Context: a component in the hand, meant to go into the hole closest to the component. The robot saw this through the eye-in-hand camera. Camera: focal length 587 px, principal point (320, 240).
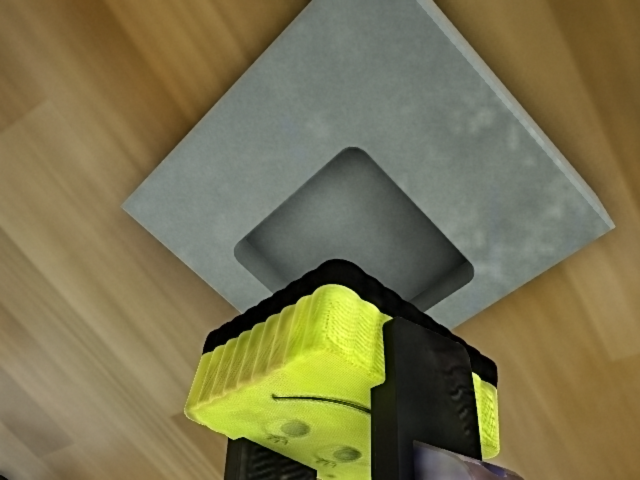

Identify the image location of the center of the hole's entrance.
(350, 262)

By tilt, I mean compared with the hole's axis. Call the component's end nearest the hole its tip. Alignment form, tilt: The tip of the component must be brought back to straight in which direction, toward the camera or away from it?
The tip must be brought back 20° away from the camera.

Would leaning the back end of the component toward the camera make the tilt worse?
No

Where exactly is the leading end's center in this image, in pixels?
(347, 351)

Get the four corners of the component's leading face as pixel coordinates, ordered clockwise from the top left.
(200, 336), (339, 250), (506, 367), (352, 419)

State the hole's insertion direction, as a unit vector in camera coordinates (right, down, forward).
[0.16, -0.47, 0.87]

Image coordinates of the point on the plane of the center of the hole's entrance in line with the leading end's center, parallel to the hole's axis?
(364, 258)

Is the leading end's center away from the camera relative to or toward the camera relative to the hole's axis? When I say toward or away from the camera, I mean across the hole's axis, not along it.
toward

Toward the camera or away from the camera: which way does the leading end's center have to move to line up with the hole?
away

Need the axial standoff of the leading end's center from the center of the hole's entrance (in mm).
43.4 mm

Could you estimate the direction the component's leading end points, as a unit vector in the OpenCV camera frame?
[0.16, -0.74, 0.65]

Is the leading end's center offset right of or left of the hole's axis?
right

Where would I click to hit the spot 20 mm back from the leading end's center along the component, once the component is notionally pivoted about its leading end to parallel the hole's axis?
(335, 413)

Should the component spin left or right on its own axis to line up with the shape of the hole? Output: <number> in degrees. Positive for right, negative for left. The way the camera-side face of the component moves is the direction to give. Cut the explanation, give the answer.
1

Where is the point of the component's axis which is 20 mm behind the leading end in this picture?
(335, 432)

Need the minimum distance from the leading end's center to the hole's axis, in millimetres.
4.5 mm
